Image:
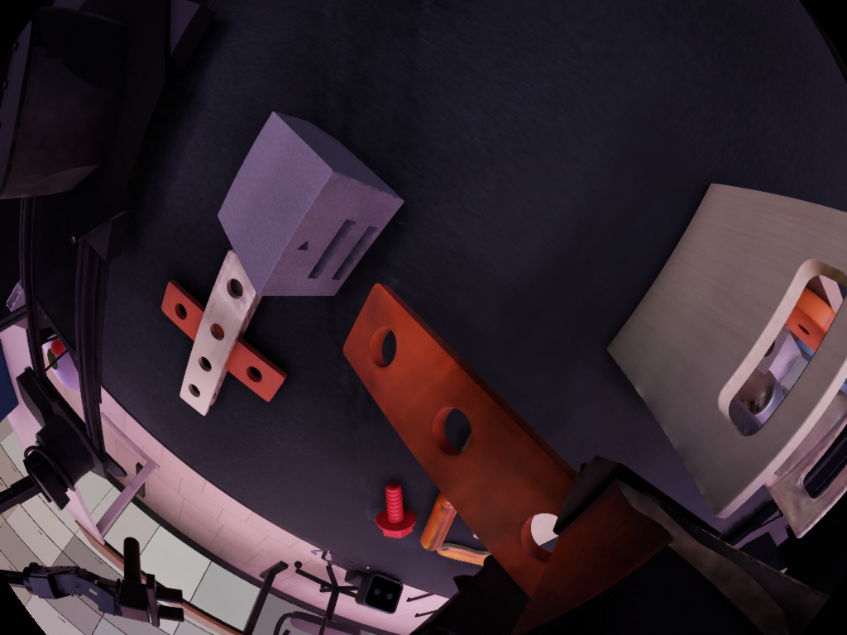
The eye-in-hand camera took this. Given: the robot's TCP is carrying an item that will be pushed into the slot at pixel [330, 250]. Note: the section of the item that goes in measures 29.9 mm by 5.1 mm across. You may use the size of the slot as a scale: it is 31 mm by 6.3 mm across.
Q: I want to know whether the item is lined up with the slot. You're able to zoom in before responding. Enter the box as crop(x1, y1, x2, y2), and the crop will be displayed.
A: crop(170, 190, 590, 610)
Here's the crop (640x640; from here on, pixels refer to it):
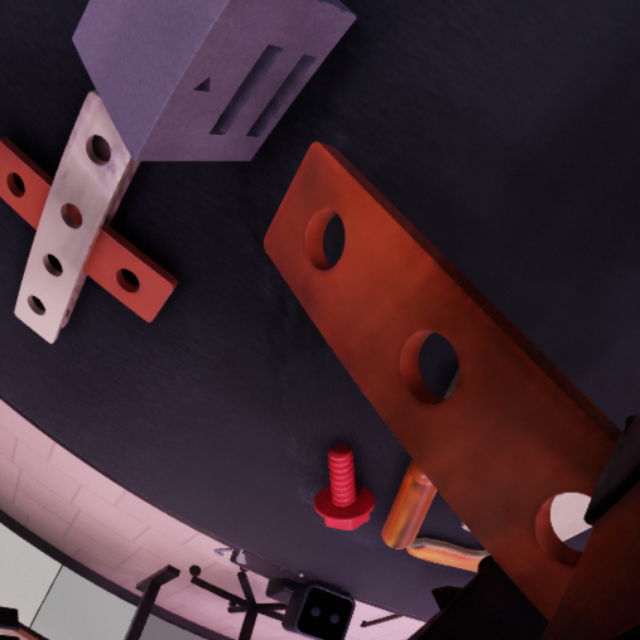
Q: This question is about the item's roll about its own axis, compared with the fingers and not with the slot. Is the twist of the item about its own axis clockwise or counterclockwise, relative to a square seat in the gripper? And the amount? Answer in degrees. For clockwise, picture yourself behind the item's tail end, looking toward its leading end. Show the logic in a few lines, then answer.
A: Across its leading end, its midline runs from [270, 244] to [321, 140]
Square in the fingers, that would run from [269, 243] to [322, 140]
So it's rolled about 1° counterclockwise
So: counterclockwise, 1 deg
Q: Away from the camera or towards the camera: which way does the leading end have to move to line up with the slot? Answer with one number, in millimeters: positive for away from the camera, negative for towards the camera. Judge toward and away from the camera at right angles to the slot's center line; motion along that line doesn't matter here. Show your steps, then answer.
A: Leading end at [294, 194], slot at [244, 92]
Gap along the axis ≈ 34.3 mm
Pushed straight in, it lands at [223, 100]
Its miss has a component of 7.1 px towards the camera
Scale that way ≈ 2.21 px/mm
Offset = 7.1 / 2.21 = 3.2 mm
So: 3.2
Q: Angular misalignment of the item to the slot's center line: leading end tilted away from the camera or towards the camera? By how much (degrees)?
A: away, 22 deg
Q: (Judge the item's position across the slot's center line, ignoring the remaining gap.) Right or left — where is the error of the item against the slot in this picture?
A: Left
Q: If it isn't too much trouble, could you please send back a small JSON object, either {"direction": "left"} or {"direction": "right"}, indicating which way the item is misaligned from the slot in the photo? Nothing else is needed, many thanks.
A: {"direction": "left"}
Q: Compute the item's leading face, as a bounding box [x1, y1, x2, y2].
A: [261, 138, 330, 244]
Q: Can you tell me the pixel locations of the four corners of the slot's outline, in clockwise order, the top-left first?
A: [268, 44], [284, 48], [224, 135], [208, 134]
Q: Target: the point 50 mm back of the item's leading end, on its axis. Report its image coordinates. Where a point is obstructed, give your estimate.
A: [421, 350]
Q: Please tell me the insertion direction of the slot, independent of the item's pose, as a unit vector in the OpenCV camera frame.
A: [-0.62, -0.72, 0.30]
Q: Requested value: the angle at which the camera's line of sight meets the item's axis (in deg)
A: 44 deg
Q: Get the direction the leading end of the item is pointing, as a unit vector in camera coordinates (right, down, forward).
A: [-0.55, -0.55, 0.63]
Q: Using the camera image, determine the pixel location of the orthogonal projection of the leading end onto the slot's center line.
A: [317, 183]
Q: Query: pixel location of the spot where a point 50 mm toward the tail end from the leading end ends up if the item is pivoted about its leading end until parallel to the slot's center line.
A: [432, 366]
